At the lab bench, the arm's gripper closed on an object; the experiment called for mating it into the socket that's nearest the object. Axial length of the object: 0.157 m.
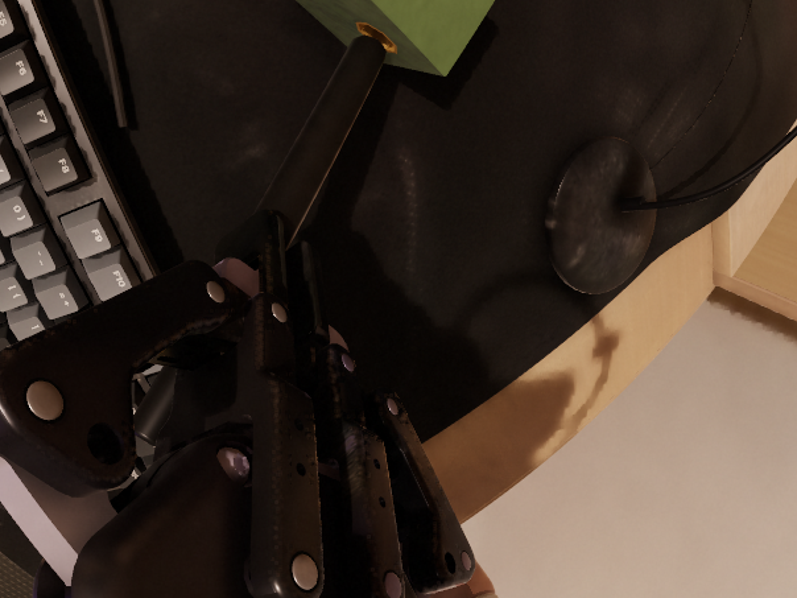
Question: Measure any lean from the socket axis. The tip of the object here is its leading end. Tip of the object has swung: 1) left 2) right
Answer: 1
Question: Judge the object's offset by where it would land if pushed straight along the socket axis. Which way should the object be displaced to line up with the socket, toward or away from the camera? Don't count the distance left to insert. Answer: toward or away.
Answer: toward
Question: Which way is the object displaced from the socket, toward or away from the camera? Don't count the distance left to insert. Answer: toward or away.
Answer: away
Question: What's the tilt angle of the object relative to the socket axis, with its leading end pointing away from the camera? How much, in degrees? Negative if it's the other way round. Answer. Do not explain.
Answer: 26
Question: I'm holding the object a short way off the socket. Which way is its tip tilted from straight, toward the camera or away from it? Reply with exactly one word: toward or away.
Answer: away
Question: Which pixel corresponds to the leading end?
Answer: (370, 47)
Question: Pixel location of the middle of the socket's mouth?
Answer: (376, 37)
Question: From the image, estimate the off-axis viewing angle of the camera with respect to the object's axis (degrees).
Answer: 49 deg
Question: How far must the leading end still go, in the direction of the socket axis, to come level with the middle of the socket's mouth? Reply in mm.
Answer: 4 mm
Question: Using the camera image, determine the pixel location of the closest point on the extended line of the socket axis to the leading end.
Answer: (371, 45)
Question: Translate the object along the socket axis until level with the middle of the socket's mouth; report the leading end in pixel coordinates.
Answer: (375, 39)
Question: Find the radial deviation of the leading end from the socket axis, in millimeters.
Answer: 3 mm
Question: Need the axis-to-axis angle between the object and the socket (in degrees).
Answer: 26 deg
